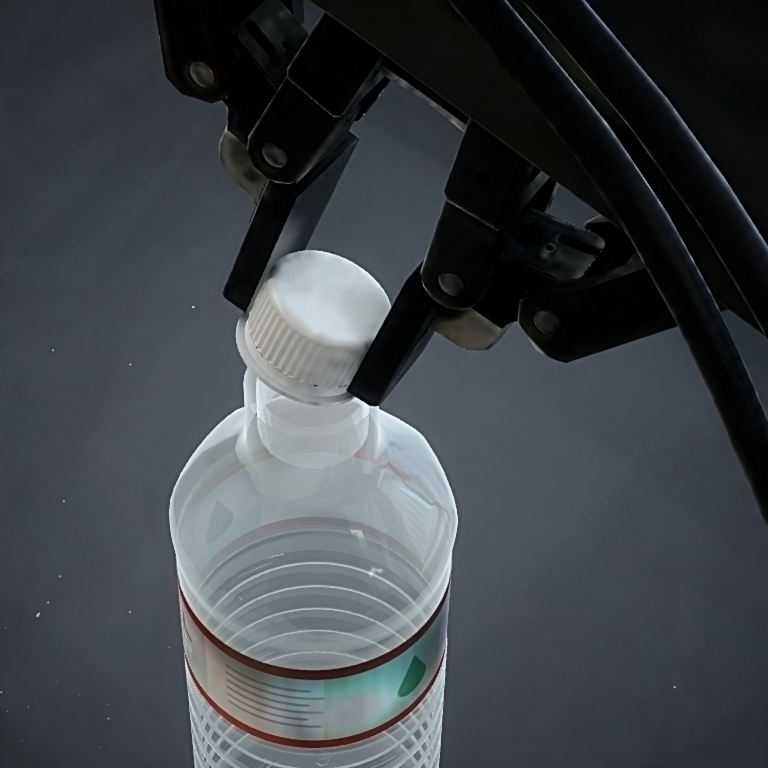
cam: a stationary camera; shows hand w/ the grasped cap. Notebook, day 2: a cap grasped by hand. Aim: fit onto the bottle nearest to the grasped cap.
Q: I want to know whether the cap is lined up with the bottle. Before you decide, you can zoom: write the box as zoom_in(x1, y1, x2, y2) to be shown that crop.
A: zoom_in(130, 220, 410, 500)
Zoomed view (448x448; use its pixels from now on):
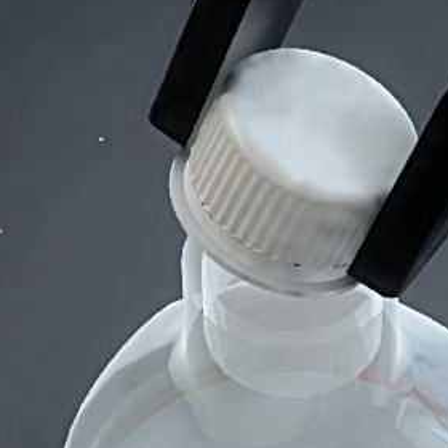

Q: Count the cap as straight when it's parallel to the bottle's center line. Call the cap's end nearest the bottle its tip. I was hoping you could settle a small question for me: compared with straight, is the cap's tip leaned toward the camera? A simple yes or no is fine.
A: Yes

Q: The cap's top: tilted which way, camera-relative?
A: Away from the camera.

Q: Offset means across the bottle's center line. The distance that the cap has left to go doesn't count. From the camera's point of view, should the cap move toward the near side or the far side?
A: Toward the near side.

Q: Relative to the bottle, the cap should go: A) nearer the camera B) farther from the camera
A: A

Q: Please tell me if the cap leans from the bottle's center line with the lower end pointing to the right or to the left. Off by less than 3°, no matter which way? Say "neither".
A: left
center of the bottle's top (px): [293, 258]
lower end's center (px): [274, 214]
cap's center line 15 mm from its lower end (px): [320, 129]
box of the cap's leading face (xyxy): [167, 131, 379, 300]
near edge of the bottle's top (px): [293, 331]
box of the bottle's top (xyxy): [202, 189, 383, 330]
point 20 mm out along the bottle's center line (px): [293, 152]
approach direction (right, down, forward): [-0.03, 0.62, 0.78]
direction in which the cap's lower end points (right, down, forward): [-0.38, 0.66, 0.65]
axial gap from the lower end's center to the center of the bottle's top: 6.5 mm
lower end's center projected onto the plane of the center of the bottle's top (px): [274, 248]
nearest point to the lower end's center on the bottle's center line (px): [293, 225]
